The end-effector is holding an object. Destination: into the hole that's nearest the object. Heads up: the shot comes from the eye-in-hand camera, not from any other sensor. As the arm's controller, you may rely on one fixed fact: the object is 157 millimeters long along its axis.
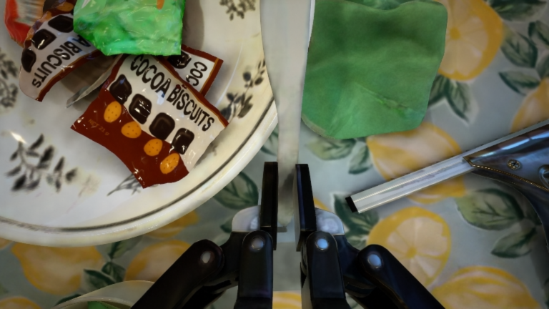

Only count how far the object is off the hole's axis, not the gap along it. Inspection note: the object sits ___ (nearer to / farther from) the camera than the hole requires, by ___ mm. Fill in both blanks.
Farther from, 3 mm
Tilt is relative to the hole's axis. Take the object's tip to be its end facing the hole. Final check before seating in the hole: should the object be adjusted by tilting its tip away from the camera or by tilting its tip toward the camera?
It should be adjusted by tilting its tip 10.2° toward the camera.
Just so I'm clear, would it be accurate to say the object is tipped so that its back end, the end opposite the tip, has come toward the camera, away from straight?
Yes
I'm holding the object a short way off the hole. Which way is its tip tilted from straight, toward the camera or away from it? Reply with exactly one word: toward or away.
away
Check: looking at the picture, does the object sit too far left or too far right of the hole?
Too far right
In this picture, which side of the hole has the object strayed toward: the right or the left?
It has strayed toward the right.
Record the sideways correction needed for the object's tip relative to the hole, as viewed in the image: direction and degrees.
Right, 3.3°
